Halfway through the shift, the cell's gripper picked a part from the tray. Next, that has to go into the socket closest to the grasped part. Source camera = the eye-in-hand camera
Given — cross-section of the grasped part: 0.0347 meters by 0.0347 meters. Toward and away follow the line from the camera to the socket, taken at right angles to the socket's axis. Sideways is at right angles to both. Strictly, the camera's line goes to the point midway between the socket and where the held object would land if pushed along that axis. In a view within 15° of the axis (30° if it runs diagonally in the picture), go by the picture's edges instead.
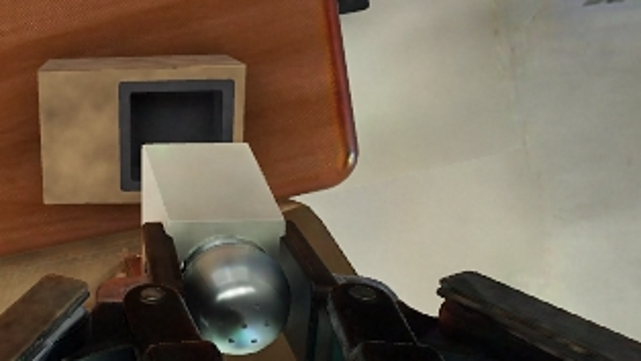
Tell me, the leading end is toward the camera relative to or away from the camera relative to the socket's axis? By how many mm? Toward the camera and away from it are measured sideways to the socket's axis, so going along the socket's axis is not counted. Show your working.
Leading end at [193, 191], socket at [176, 136]
Gap along the axis ≈ 34.7 mm
Pushed straight in, it lands at [182, 165]
Its miss has a component of 28.6 px away from the camera
Scale that way ≈ 2.48 px/mm
Offset = 28.6 / 2.48 = 11.5 mm
=> Away, 11.5 mm
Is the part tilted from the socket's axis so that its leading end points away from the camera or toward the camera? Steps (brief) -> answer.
Leading end at [193, 191]
50 mm back along its center line: [219, 261]
If it were straight, that would be at [218, 249]
The difference has a component of 11.5 px away from the camera
At about 3.58 px/mm, that's 11.5 / 3.58 = 3.2 mm
Its rear end leans asin(3.2 / 50) = 4° that way, so its leading end points toward the camera
=> Toward
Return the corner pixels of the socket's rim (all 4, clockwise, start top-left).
[129, 92], [223, 90], [221, 179], [130, 181]
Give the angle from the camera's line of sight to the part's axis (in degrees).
23 deg
